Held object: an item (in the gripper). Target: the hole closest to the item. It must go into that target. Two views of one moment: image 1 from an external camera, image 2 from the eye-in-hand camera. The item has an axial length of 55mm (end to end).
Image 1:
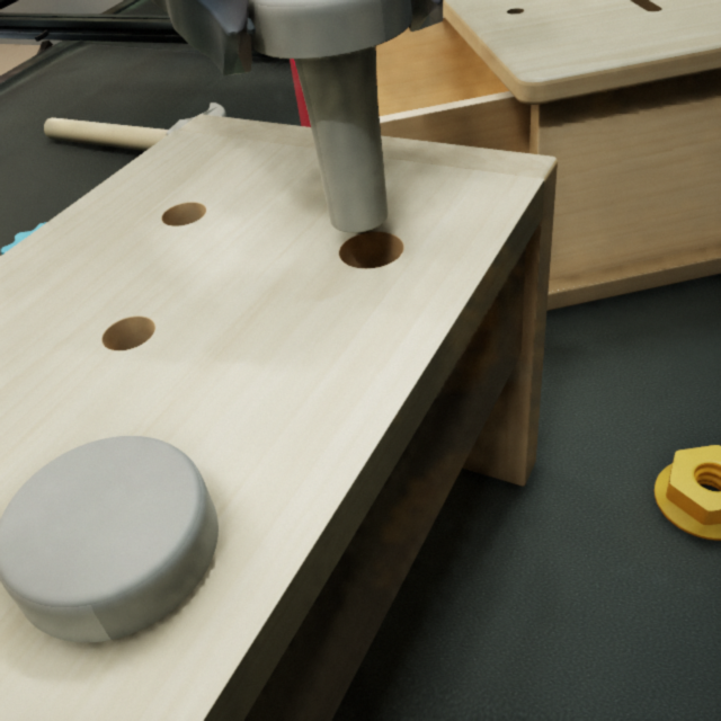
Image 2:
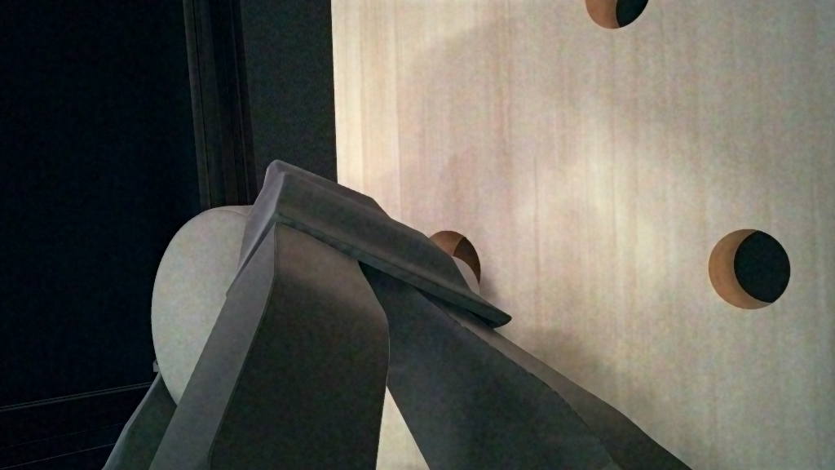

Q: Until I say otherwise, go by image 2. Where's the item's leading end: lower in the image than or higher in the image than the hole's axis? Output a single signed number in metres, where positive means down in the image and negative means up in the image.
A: 0.0044

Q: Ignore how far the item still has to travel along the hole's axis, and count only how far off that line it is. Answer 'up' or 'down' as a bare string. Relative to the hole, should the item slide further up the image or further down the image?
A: up

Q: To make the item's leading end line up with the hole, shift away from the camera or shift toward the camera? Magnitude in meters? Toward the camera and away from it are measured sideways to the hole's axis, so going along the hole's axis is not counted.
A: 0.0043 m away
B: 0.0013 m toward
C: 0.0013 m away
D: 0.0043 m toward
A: A

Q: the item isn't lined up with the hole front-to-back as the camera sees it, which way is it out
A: forward, toward the camera
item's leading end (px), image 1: (359, 218)
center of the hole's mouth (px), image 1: (371, 249)
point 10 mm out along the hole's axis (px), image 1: (366, 214)
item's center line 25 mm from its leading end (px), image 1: (345, 121)
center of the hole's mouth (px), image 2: (447, 270)
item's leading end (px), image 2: (449, 293)
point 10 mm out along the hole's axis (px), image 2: (415, 273)
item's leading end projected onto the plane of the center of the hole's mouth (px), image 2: (467, 291)
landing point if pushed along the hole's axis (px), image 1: (362, 237)
